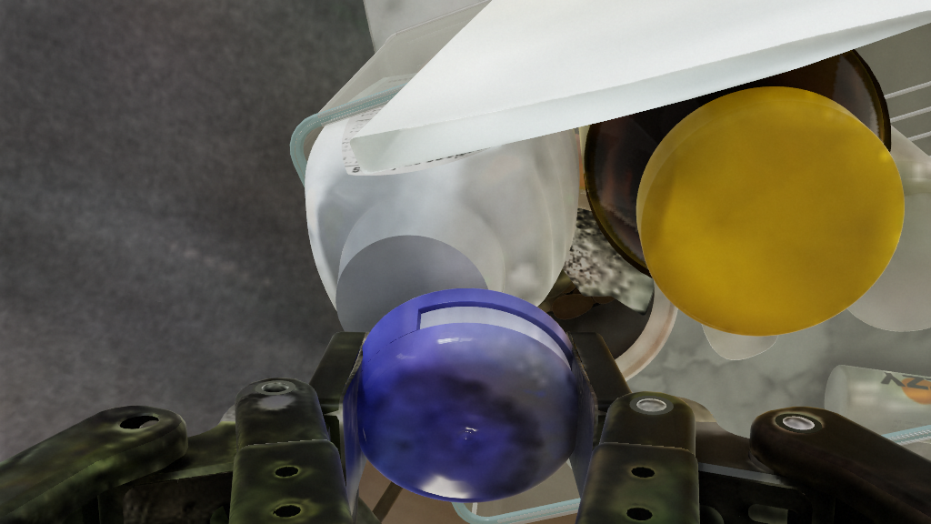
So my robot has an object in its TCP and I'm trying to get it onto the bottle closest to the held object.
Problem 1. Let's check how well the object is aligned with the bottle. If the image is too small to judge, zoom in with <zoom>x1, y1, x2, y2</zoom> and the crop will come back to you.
<zoom>200, 114, 610, 524</zoom>
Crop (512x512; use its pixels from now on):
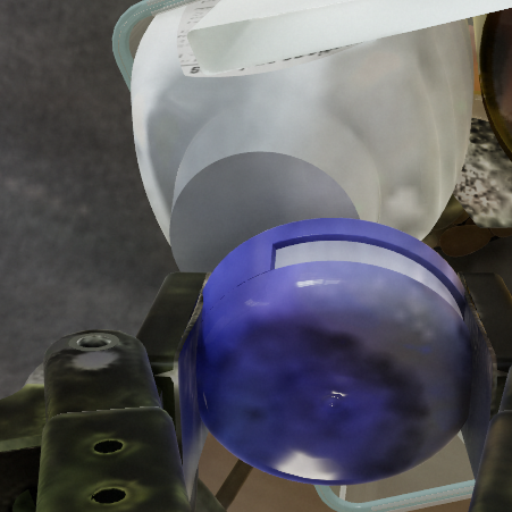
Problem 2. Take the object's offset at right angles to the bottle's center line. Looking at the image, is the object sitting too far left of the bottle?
No
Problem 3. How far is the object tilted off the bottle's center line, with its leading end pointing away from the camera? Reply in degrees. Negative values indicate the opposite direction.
-9
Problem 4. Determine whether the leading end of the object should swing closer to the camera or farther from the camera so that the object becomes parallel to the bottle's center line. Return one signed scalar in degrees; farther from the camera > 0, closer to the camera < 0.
9
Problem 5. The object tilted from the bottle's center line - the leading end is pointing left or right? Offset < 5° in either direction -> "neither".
left
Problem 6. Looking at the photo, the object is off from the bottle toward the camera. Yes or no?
No
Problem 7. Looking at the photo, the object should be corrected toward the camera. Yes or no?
Yes
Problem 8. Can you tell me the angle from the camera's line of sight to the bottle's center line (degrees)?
30
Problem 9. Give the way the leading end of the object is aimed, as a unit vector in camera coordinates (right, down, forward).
[0.01, -0.58, 0.81]
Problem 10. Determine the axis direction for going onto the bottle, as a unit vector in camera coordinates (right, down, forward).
[0.09, -0.43, 0.90]
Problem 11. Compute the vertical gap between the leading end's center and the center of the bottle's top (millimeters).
12
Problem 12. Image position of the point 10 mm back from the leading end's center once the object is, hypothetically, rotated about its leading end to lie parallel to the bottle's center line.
(328, 363)
